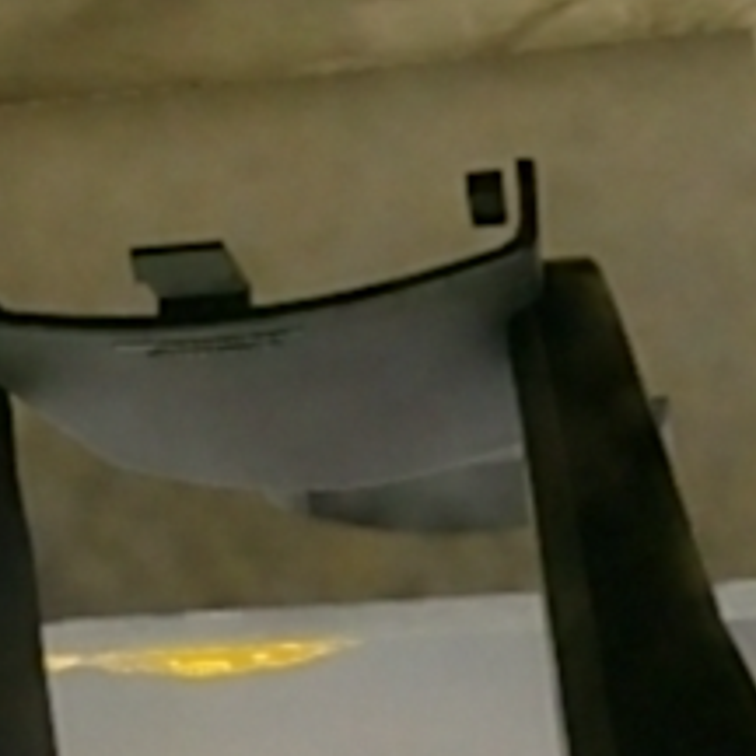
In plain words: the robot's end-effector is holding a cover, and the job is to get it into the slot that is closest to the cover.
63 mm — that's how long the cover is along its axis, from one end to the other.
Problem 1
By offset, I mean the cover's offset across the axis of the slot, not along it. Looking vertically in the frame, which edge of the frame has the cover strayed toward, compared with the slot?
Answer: The bottom edge
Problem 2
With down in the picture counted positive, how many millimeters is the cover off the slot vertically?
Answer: 2.5 mm
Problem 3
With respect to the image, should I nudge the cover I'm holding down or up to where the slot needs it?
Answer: up
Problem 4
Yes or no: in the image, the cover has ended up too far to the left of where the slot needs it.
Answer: Yes
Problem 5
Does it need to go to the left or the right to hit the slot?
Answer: right
